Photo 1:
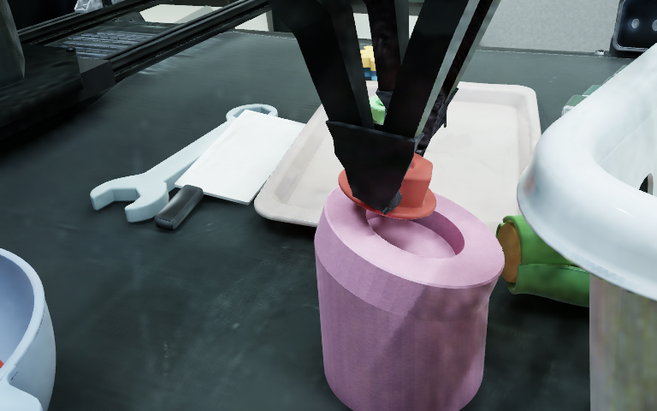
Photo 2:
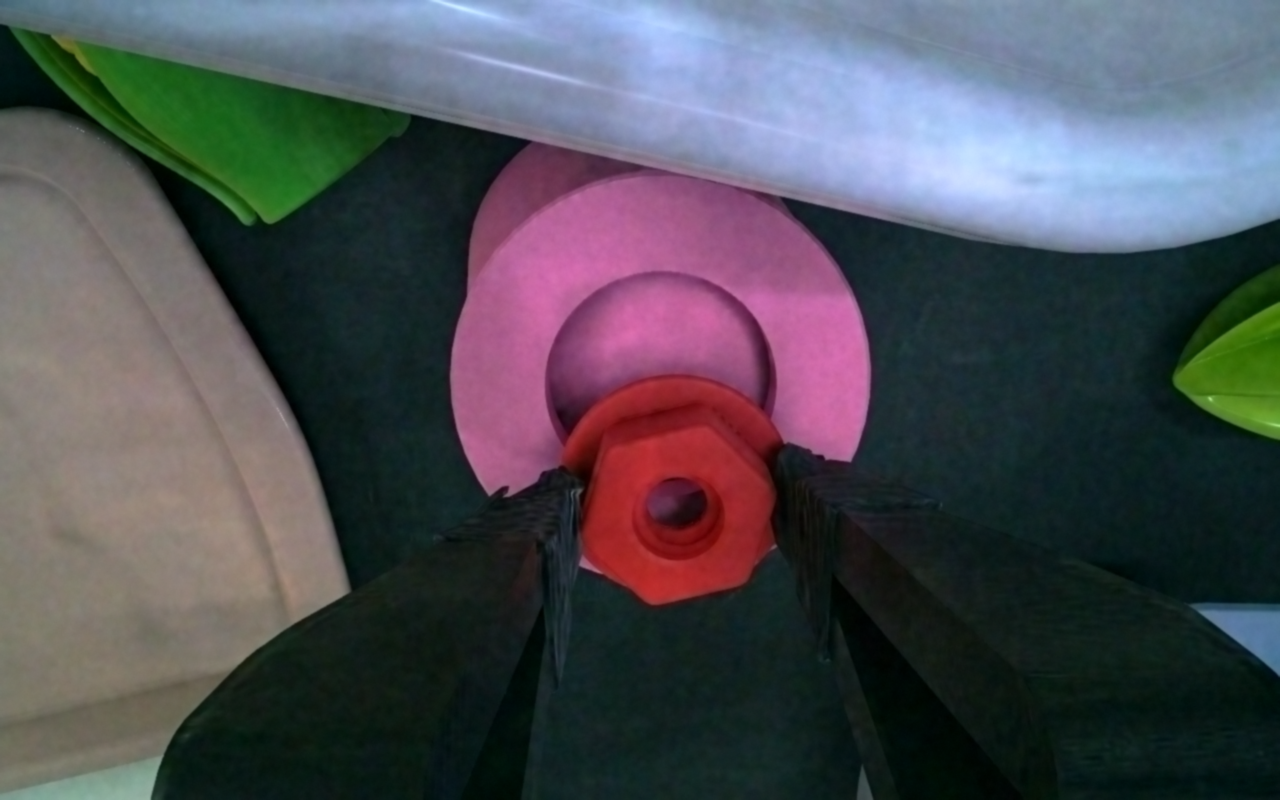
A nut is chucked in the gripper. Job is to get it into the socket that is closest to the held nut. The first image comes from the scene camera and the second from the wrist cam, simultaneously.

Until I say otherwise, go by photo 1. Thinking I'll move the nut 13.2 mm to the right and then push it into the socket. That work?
Yes. It's already straight, so go ahead.
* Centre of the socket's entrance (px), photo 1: (415,226)
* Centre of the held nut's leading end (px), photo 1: (386,192)
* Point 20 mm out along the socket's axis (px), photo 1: (435,176)
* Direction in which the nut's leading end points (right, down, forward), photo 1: [-0.23, 0.85, 0.48]
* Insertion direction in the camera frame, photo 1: [-0.26, 0.84, 0.48]
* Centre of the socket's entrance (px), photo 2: (660,387)
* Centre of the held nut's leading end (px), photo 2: (674,485)
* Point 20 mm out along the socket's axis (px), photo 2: (664,420)
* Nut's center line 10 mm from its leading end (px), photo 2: (677,510)
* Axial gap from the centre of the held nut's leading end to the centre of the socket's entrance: 8.2 mm
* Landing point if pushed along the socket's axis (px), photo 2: (672,469)
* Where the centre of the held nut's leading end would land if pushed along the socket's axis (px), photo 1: (379,212)
